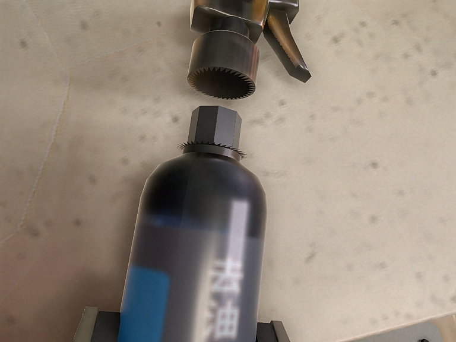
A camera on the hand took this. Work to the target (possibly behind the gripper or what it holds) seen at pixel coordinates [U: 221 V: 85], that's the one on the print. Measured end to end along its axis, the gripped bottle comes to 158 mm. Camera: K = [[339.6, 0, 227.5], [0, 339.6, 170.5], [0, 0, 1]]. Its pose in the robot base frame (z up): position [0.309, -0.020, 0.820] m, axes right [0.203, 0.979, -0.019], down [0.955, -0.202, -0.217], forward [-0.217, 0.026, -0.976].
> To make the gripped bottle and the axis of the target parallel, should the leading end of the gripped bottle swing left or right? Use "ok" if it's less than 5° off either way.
ok
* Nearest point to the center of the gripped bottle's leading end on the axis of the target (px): (216, 116)
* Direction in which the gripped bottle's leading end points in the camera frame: [0.12, -0.97, 0.21]
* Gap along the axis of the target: 14.5 mm
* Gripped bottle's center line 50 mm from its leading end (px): (200, 236)
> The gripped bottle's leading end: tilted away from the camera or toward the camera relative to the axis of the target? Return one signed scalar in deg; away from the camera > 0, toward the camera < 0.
0.0
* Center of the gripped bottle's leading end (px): (217, 115)
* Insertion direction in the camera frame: [0.13, -0.97, 0.21]
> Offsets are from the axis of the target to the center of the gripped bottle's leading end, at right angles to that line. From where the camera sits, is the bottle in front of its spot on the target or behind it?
in front
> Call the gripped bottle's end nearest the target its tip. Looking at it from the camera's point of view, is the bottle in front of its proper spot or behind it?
front
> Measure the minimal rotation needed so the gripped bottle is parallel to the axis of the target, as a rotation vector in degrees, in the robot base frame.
[0, 0, -1]
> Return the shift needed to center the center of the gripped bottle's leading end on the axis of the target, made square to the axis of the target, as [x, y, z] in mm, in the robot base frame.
[-0.1, -0.3, -1.5]
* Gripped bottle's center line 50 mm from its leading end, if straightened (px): (198, 236)
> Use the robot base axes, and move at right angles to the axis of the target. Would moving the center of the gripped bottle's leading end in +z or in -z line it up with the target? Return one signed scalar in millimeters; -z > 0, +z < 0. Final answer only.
+1.5
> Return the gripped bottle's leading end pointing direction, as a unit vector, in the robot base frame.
[-0.95, 0.32, 0.00]
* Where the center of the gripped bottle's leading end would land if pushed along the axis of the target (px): (221, 83)
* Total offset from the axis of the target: 1.6 mm
